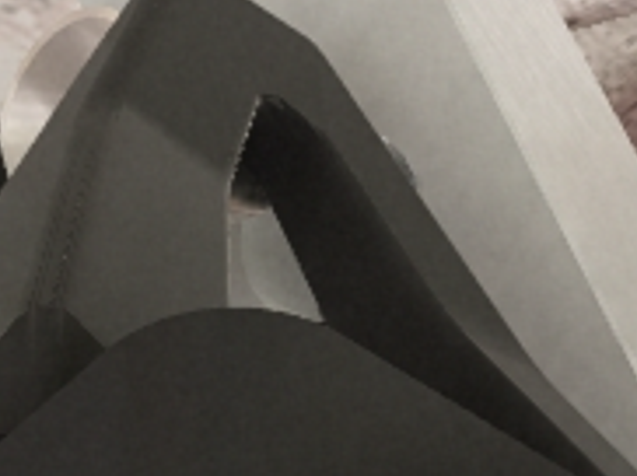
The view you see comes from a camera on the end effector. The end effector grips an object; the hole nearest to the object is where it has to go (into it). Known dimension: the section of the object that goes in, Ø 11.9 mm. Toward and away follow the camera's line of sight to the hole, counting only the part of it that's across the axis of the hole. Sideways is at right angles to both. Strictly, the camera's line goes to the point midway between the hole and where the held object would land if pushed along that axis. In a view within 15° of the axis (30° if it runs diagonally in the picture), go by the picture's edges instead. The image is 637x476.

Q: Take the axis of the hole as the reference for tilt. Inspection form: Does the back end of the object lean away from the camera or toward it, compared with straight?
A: The back end leans 7.3° away from the camera.

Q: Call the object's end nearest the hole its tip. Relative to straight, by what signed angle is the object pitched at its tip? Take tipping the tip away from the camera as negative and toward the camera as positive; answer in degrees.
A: +7.3°

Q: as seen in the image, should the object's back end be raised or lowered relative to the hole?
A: it should be raised.

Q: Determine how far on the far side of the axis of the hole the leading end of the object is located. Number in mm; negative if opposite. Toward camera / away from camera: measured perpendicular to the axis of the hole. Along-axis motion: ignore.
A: -1.5

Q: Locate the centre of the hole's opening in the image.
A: [327, 223]

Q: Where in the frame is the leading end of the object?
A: [256, 183]

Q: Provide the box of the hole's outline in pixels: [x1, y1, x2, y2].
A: [240, 126, 418, 322]

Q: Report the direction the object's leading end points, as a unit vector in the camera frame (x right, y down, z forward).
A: [0.73, 0.30, 0.61]

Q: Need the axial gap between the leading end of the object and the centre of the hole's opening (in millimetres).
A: 12.0 mm

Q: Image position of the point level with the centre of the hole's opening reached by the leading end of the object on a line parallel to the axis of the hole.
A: [339, 234]
